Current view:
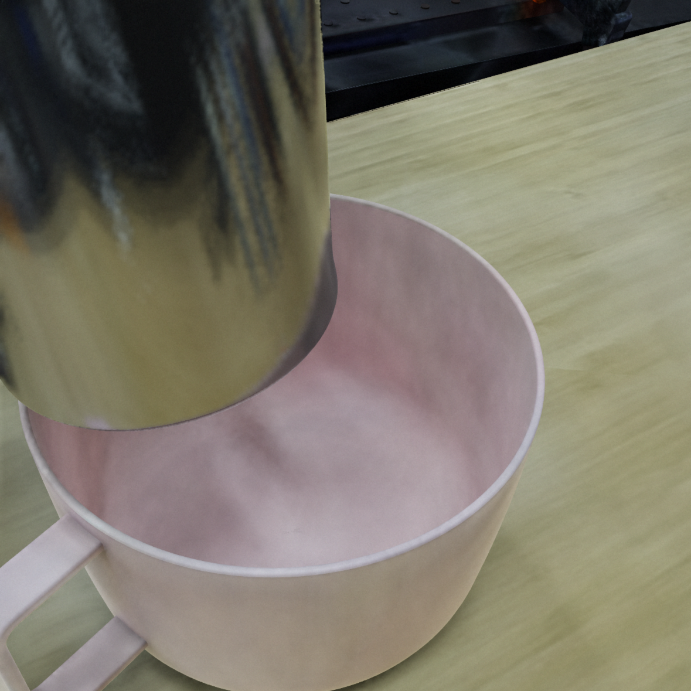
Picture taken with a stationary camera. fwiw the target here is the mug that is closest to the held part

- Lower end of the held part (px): (170, 310)
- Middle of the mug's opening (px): (287, 346)
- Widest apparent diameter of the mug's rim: 512 px
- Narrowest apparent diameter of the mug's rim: 370 px
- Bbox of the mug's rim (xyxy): [25, 196, 536, 567]
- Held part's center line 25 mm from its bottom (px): (139, 215)
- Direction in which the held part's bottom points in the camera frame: [0.09, 0.72, 0.69]
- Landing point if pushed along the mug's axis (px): (178, 361)
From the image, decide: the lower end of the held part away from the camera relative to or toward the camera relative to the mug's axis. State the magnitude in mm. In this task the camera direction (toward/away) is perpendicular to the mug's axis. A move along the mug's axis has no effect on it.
Toward, 1.7 mm
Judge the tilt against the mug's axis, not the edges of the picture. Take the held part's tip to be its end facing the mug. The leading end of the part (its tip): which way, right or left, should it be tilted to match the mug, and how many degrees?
Left, 7°
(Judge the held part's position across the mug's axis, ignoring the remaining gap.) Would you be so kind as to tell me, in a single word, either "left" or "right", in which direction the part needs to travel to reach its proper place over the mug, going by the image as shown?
right
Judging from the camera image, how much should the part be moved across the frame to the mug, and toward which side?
25.9 mm toward the right
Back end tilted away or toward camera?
away
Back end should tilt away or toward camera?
toward
